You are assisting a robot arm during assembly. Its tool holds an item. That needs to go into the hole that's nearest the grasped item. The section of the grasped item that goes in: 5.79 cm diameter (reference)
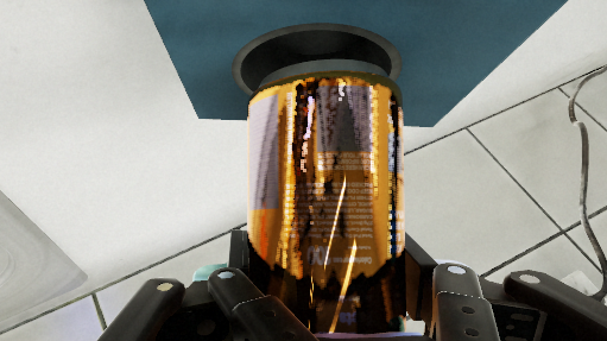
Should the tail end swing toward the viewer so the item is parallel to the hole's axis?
Yes

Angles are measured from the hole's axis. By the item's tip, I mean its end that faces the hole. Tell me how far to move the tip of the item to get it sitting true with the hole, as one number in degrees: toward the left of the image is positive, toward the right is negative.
-3°

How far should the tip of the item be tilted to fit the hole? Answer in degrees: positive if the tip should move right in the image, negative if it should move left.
+3°

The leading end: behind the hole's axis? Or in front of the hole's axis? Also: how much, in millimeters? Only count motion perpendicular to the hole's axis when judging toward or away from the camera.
4.0 mm in front

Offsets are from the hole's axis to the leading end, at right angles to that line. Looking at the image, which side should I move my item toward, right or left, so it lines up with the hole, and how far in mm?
Left, 3.3 mm
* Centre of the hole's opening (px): [313, 75]
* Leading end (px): [321, 84]
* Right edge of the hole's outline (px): [390, 73]
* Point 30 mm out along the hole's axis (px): [309, 147]
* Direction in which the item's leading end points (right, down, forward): [-0.01, -1.00, 0.03]
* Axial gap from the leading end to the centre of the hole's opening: 6.0 mm
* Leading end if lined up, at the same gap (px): [312, 89]
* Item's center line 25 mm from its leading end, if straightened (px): [318, 146]
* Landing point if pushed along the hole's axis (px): [321, 70]
